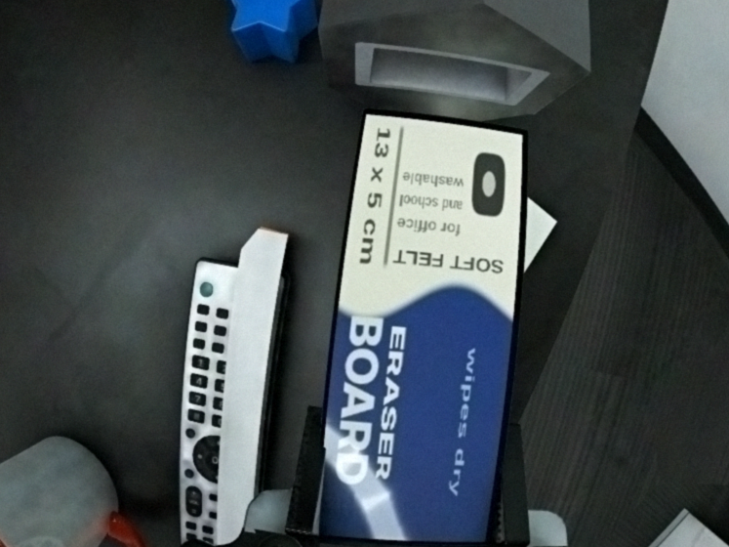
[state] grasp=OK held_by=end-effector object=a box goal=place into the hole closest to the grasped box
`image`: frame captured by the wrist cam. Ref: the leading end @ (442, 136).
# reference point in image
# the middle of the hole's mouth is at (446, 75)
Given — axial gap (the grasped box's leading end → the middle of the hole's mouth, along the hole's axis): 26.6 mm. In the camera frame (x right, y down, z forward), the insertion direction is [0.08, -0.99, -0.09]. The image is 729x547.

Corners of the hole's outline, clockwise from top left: (372, 47), (533, 72), (504, 101), (369, 83)

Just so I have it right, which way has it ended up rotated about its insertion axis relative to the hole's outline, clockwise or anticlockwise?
Anticlockwise

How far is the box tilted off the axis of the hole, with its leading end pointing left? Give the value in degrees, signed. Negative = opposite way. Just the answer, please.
-1

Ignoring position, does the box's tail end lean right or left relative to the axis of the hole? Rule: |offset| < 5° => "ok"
ok

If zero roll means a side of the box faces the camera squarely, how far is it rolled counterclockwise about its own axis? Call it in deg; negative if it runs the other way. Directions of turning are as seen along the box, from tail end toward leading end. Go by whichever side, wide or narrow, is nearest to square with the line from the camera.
-5
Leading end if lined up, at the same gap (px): (440, 143)
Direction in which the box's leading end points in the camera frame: [0.10, -0.99, 0.12]

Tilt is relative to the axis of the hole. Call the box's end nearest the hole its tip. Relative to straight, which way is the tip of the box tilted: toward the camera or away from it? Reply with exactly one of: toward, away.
away

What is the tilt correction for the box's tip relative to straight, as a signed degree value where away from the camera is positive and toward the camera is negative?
-12°
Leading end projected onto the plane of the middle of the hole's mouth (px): (447, 64)

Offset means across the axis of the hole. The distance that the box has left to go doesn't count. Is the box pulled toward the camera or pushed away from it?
pulled

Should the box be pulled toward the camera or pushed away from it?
pushed
